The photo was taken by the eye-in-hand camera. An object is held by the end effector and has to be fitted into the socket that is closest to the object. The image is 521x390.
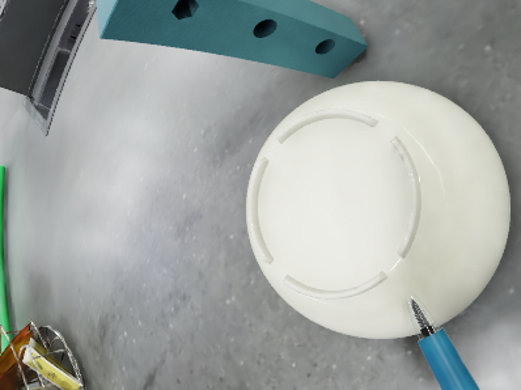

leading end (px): x=409, y=296
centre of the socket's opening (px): x=265, y=28
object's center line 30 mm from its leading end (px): x=451, y=374
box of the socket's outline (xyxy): [253, 19, 277, 37]
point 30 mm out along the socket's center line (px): x=289, y=78
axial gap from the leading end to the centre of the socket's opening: 124 mm
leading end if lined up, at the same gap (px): x=404, y=299
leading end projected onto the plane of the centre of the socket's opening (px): x=270, y=29
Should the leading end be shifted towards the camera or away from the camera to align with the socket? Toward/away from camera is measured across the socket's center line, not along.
towards
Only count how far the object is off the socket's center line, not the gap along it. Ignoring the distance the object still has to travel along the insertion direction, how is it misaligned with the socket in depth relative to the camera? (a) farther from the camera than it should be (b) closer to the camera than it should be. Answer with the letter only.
a
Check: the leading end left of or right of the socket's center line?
right
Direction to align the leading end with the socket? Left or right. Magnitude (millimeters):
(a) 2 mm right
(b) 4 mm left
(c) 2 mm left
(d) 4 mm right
c
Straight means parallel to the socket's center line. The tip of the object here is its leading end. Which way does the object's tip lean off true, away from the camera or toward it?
Away
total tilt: 4°
